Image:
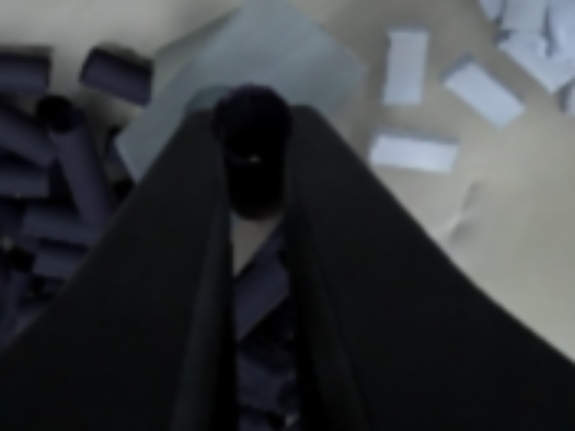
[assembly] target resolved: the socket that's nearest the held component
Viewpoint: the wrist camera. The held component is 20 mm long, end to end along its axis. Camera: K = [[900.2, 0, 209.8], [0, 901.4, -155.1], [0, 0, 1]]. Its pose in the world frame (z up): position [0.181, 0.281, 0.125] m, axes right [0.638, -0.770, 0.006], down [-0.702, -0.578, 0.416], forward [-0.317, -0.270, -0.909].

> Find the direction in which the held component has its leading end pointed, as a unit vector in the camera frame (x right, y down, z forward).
[0.06, 0.55, 0.83]
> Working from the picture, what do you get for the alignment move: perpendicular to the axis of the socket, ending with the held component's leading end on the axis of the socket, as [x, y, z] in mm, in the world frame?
[1.1, 5.5, -7.0]
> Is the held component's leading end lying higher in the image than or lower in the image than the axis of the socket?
lower
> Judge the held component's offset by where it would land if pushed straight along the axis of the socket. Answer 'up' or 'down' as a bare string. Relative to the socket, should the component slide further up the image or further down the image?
up
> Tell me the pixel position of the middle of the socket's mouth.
(220, 123)
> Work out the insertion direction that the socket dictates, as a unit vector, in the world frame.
[-0.61, -0.57, -0.55]
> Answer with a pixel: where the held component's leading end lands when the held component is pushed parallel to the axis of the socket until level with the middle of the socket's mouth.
(256, 203)
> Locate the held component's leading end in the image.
(256, 186)
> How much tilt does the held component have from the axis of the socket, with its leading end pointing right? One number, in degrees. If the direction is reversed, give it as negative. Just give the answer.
1
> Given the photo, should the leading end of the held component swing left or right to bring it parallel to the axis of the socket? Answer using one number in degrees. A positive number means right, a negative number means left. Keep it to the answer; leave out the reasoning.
-1
